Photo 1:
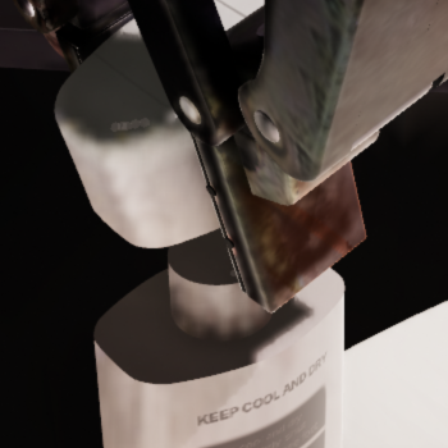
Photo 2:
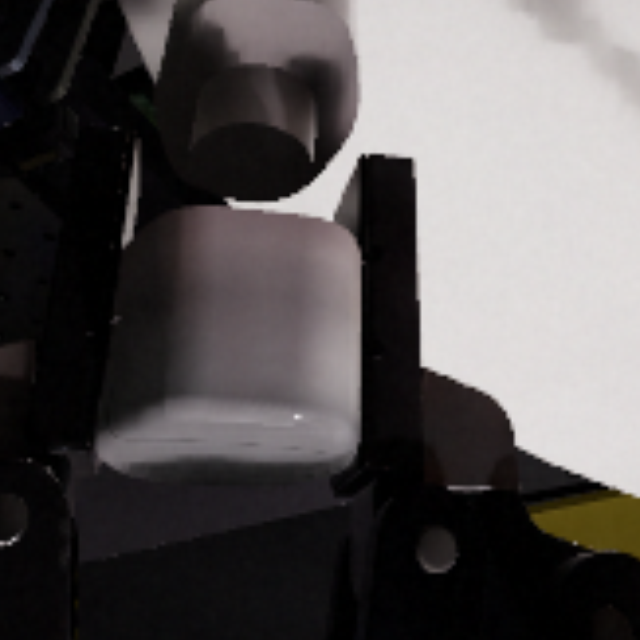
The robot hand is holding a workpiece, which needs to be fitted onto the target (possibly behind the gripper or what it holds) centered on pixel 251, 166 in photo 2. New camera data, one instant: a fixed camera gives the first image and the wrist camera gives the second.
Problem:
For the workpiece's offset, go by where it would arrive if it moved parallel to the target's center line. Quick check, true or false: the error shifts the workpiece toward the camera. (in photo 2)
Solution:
True

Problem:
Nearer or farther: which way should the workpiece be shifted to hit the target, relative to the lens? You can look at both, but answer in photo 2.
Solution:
Farther

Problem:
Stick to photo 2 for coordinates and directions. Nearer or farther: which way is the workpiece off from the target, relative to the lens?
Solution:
Nearer

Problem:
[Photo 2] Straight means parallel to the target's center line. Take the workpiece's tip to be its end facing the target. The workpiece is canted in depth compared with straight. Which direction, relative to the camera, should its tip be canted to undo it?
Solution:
Away from the camera
